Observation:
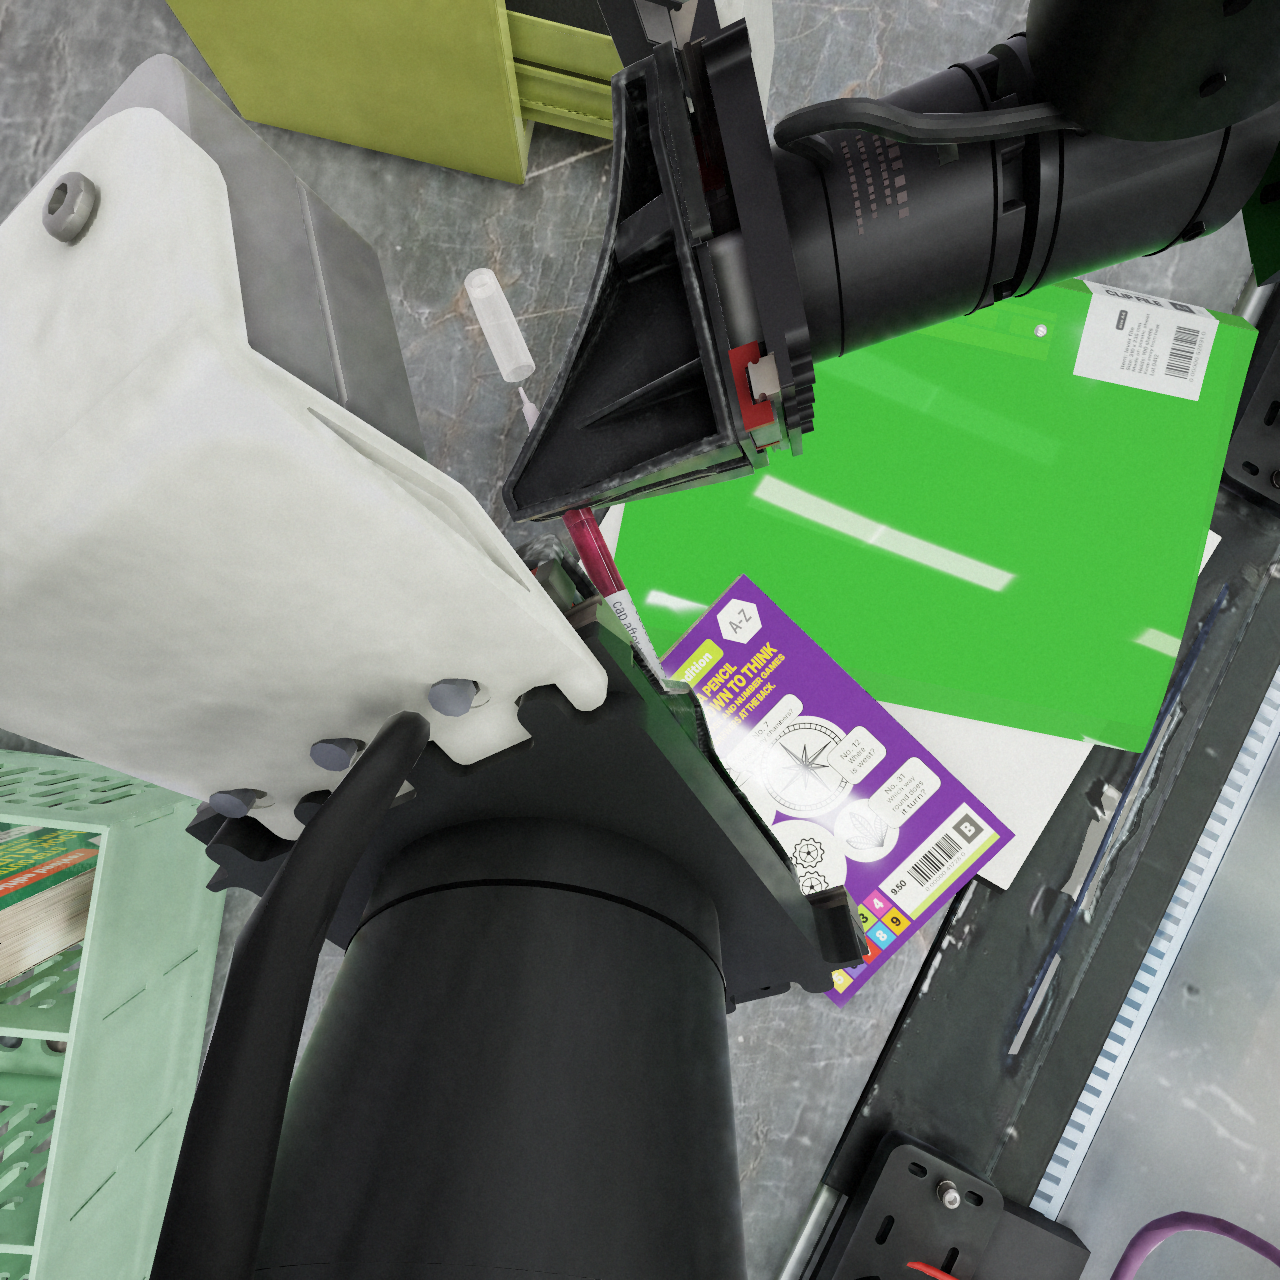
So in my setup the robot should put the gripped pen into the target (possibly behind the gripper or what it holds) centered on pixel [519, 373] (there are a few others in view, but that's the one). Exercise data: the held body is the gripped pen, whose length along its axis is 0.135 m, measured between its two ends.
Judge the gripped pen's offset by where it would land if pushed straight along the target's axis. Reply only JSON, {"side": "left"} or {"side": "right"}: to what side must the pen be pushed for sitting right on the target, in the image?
{"side": "right"}
